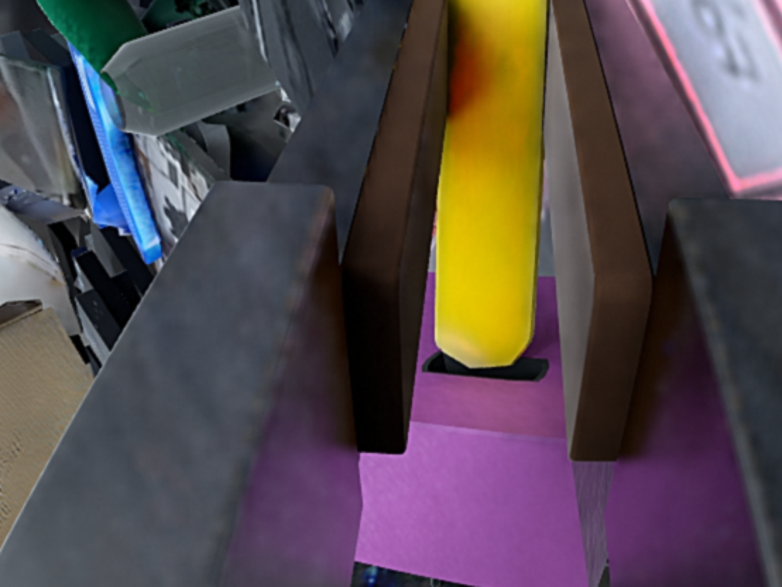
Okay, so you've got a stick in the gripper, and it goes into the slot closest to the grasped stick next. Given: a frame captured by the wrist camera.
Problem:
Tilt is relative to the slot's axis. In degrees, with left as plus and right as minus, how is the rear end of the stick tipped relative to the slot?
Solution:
-10°

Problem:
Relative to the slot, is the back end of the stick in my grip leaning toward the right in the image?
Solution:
Yes

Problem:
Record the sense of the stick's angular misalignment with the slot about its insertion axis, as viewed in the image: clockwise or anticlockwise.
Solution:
anticlockwise

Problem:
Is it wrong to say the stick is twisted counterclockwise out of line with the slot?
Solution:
No

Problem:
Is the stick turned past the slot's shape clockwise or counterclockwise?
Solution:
counterclockwise

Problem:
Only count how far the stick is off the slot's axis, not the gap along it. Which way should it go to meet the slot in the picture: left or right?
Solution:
Right

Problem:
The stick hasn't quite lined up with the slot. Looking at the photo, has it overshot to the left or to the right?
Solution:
It has overshot to the left.

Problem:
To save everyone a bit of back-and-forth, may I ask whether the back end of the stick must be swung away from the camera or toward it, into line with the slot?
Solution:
Away
